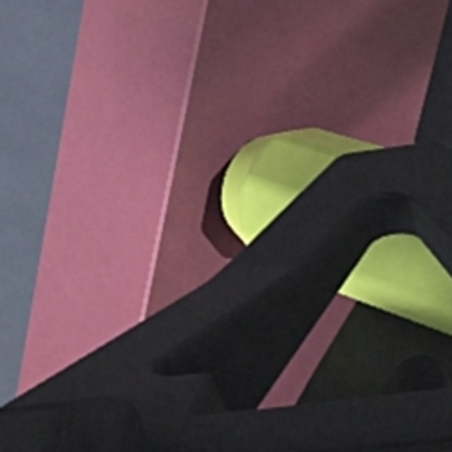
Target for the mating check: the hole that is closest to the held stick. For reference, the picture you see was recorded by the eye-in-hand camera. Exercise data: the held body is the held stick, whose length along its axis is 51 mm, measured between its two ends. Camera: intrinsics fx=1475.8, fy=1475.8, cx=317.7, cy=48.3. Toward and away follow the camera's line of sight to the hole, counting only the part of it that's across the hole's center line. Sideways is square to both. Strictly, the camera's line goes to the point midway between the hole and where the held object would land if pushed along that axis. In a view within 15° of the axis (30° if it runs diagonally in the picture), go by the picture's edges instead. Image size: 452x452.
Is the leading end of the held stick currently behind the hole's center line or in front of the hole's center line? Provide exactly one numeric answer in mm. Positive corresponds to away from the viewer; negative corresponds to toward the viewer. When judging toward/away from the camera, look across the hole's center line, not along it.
-7.8

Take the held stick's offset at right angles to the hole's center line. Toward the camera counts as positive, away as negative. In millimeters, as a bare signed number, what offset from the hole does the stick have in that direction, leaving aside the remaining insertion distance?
7.8
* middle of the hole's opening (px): (258, 196)
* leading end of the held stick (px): (256, 185)
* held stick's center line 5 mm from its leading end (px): (283, 193)
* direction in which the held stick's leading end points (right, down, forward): [-0.75, -0.18, 0.64]
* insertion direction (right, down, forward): [-0.62, -0.37, 0.69]
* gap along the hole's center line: 5.4 mm
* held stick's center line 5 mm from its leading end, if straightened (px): (278, 201)
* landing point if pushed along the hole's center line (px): (232, 168)
